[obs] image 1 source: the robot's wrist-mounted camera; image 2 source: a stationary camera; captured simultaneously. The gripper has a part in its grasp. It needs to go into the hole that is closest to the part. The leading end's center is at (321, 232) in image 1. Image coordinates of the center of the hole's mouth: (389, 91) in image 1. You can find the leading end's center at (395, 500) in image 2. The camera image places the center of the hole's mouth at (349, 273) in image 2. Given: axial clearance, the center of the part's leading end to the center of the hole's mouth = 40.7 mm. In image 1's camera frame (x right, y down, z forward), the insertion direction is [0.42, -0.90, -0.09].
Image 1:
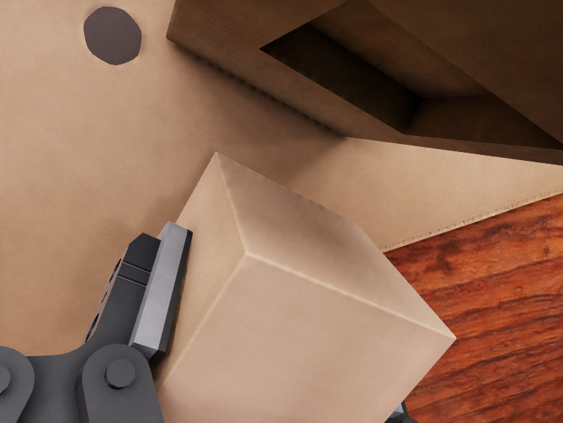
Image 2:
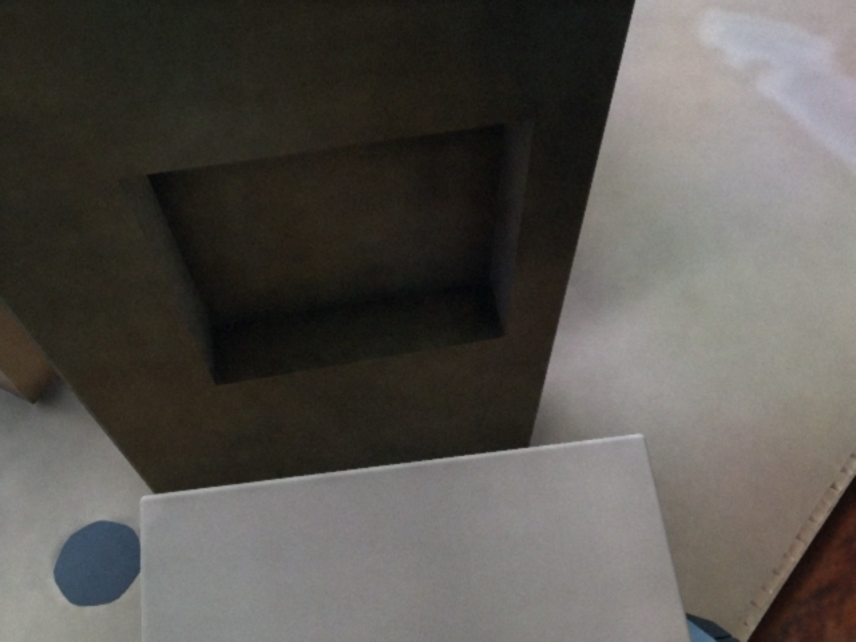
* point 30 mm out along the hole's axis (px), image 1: (339, 197)
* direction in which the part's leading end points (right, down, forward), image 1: [0.52, -0.81, -0.26]
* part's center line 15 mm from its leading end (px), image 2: (408, 606)
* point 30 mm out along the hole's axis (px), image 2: (377, 430)
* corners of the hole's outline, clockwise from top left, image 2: (116, 179), (535, 118), (504, 336), (216, 385)
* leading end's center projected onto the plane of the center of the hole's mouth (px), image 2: (356, 281)
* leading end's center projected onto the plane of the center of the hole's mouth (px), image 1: (387, 93)

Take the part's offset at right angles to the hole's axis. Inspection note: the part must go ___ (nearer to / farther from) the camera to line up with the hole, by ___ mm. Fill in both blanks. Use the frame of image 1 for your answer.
Nearer to, 2.6 mm

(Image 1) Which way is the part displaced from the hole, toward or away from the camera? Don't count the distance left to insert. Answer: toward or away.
away

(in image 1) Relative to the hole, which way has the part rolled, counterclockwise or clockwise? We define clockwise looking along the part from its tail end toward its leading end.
clockwise

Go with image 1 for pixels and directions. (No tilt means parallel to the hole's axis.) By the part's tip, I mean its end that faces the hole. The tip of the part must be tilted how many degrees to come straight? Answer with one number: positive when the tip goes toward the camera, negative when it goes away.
-9°

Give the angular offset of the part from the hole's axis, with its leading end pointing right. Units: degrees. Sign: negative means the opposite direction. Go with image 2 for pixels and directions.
3

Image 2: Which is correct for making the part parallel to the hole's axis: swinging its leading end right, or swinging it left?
left

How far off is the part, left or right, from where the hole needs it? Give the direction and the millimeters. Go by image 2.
0.9 mm right

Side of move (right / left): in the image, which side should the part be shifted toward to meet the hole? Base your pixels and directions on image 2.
Left

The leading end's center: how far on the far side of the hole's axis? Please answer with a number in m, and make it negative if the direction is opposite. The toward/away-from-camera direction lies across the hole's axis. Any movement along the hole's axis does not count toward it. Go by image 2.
0.0025

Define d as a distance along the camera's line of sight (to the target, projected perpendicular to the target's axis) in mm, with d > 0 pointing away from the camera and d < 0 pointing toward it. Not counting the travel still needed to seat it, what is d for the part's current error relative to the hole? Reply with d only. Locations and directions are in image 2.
2.5
